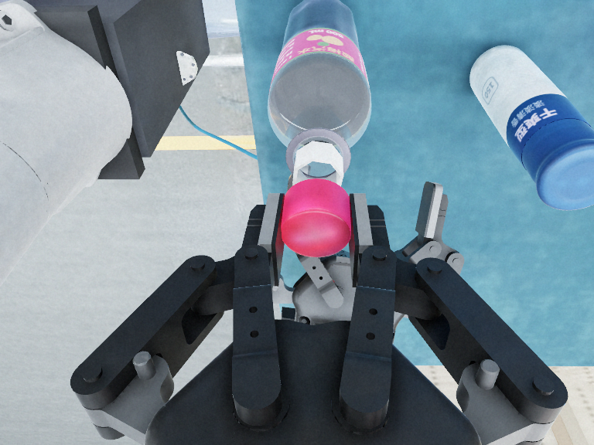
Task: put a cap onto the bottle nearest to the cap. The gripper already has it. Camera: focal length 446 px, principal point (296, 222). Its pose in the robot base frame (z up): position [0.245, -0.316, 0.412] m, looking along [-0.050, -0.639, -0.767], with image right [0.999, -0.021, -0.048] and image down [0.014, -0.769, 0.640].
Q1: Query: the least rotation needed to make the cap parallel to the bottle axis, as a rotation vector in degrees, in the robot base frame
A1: [-5, 1, 0]
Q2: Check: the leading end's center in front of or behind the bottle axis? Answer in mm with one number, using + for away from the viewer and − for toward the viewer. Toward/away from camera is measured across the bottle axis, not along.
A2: 2.3
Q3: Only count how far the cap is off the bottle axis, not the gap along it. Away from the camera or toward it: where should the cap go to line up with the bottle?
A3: Toward it
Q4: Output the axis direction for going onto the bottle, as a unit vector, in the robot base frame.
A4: [0.00, 0.00, -1.00]
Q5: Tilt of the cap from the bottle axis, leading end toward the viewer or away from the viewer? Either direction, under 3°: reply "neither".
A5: Toward
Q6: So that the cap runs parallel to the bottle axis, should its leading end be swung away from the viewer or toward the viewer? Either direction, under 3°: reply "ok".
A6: Away
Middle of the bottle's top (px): (317, 180)
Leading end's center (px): (316, 204)
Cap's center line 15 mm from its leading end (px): (315, 228)
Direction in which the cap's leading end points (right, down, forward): [0.06, -0.70, 0.71]
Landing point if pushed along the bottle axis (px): (317, 184)
